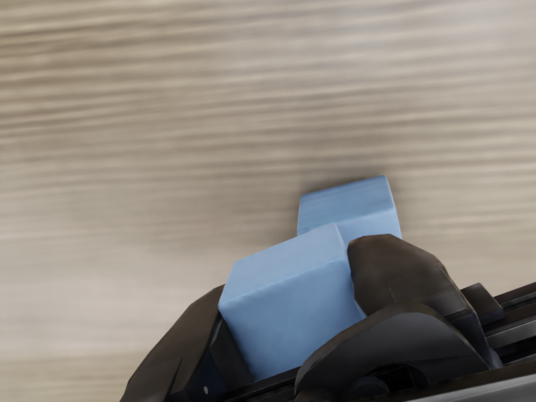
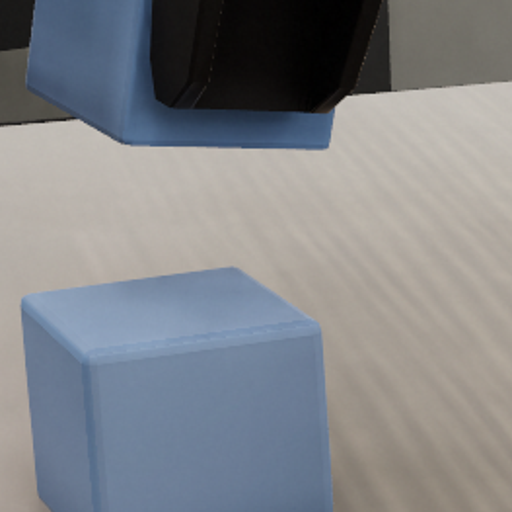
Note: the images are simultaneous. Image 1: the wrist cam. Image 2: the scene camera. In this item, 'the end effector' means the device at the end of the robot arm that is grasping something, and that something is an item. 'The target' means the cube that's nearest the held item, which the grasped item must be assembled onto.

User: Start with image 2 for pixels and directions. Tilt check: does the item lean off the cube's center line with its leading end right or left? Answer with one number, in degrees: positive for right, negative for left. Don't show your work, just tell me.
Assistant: -11
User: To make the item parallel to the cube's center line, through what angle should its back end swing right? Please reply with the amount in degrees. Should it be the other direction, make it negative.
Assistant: -11
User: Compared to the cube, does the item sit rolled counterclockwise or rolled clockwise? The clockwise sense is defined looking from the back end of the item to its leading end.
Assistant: Counterclockwise
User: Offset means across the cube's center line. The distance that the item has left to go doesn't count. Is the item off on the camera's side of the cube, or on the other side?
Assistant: the other side
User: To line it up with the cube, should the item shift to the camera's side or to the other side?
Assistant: the camera's side
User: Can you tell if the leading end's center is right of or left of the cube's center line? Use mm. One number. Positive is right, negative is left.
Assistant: +2.3
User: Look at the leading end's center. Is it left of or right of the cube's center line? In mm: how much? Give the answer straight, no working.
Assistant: 2.3 mm right
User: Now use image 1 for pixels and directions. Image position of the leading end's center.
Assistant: [303, 288]
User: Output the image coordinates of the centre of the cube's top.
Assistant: [355, 262]
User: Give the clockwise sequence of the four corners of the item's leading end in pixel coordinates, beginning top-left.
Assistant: [231, 262], [334, 220], [375, 315], [275, 352]
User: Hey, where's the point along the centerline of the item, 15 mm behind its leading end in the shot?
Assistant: [303, 313]
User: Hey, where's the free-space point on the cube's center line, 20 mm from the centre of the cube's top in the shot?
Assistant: [360, 300]
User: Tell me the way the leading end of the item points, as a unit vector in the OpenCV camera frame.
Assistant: [0.07, -0.23, 0.97]
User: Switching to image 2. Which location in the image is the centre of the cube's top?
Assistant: [165, 305]
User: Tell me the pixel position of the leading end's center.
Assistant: [174, 118]
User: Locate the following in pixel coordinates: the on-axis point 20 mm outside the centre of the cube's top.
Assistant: [156, 140]
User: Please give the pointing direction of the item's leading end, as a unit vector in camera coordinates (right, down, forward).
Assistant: [-0.13, 0.95, 0.27]
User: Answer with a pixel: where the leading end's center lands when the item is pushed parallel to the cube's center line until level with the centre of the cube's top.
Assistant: [183, 271]
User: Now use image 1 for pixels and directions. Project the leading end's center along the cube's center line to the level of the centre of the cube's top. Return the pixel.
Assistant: [304, 252]
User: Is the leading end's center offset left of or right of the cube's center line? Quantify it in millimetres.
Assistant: 14.9 mm left
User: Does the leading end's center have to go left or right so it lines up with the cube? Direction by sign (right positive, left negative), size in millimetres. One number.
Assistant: +14.9
